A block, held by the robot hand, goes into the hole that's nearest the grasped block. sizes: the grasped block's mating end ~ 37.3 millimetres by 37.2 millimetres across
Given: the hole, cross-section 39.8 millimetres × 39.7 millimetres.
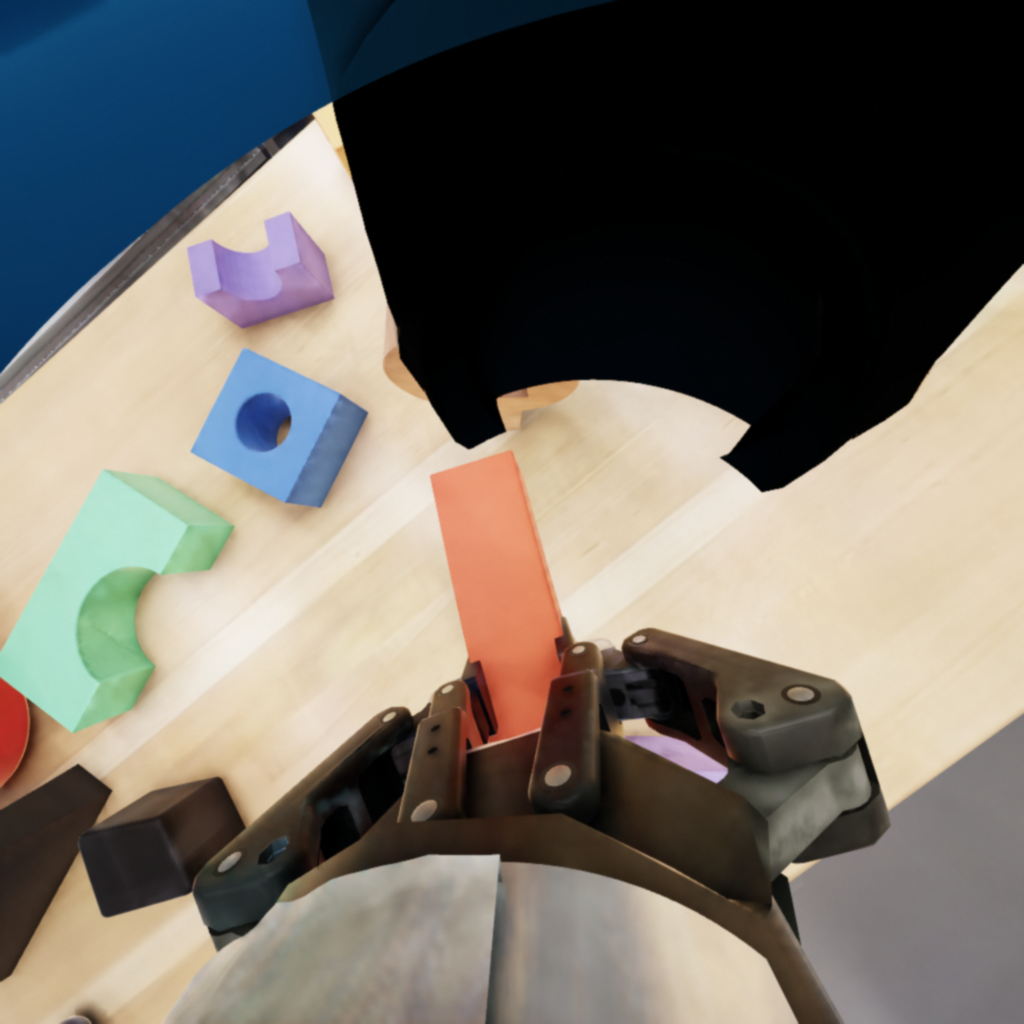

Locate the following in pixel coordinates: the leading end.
(480, 475)

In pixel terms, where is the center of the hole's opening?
(482, 382)

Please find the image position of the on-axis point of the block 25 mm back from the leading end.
(493, 526)

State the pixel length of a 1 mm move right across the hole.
2.2

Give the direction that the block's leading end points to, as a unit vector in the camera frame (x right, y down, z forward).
[-0.25, -0.93, 0.26]

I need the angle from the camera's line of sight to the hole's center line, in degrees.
69

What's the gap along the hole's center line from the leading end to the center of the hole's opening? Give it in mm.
43 mm

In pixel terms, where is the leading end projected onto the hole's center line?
(478, 474)

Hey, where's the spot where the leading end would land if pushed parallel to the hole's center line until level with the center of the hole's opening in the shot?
(484, 384)

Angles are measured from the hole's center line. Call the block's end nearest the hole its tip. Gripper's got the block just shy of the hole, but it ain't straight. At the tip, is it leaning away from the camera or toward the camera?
Away

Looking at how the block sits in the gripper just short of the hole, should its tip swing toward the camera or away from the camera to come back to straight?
Its tip should swing 14° toward the camera.

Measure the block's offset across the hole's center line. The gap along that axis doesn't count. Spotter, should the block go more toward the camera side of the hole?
Yes

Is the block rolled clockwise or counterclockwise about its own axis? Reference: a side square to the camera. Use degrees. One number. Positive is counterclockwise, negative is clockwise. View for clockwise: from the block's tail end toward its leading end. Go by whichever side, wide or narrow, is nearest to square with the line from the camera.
8

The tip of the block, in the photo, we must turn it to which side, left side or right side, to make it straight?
right

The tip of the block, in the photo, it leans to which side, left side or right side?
left
